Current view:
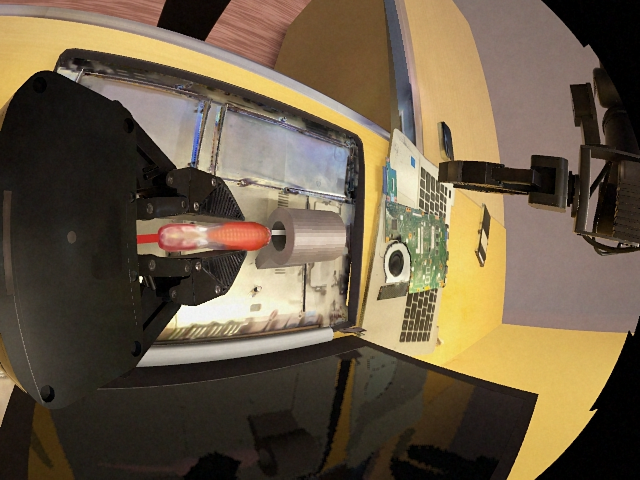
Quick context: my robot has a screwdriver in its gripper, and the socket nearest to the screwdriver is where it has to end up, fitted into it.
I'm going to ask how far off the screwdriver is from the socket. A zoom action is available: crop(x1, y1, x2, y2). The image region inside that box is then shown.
crop(160, 160, 300, 300)
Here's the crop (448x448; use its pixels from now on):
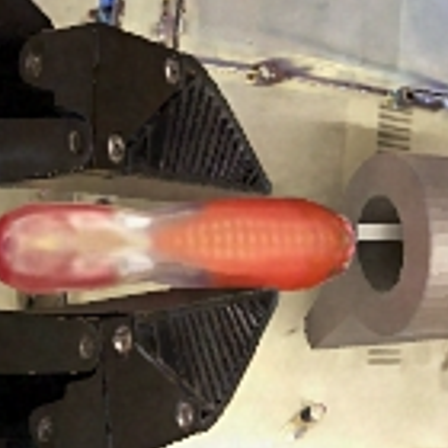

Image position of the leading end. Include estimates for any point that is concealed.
[345, 242]

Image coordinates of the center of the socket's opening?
[379, 244]

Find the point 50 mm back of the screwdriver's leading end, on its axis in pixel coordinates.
[159, 246]

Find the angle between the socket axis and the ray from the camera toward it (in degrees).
59 degrees

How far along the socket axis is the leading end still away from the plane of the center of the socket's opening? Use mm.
6 mm

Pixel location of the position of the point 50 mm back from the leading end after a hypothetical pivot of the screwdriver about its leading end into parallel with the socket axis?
[159, 243]

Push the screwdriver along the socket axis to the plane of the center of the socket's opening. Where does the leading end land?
[363, 242]

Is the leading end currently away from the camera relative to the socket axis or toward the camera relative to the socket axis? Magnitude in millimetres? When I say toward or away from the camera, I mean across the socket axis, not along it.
away, 8 mm

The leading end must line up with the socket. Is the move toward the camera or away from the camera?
toward
